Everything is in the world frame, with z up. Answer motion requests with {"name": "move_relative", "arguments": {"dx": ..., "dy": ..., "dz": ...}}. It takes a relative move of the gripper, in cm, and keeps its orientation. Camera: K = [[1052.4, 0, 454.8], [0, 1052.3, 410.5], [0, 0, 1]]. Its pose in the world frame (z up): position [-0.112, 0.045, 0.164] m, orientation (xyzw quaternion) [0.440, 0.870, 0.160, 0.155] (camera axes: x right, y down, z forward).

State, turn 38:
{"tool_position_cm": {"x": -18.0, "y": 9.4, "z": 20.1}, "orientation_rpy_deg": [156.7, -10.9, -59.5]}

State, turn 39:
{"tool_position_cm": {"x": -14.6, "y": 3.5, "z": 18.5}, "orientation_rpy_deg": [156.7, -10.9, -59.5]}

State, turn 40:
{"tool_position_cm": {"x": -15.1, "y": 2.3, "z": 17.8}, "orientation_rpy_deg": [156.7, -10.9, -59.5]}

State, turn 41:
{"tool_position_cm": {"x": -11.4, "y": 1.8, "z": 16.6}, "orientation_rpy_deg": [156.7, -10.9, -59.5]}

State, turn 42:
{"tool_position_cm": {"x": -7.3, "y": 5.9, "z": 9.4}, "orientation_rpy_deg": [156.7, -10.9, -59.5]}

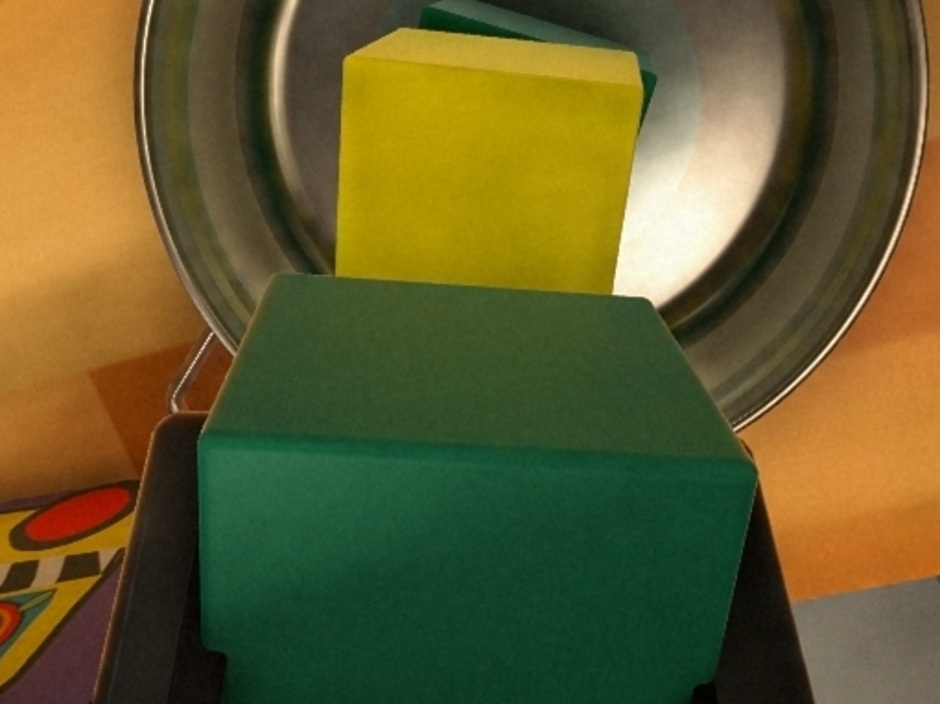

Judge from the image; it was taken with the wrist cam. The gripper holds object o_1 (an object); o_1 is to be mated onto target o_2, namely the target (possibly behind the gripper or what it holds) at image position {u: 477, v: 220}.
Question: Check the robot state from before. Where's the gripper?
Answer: {"x": -7.3, "y": 5.9, "z": 9.4}
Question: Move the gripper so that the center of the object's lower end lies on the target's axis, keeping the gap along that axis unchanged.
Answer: {"name": "move_relative", "arguments": {"dx": -0.9, "dy": -0.8, "dz": 0.0}}
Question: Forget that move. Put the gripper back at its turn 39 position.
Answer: {"name": "move_relative", "arguments": {"dx": -7.3, "dy": -2.4, "dz": 9.1}}
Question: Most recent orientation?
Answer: [156.7, -10.9, -59.5]
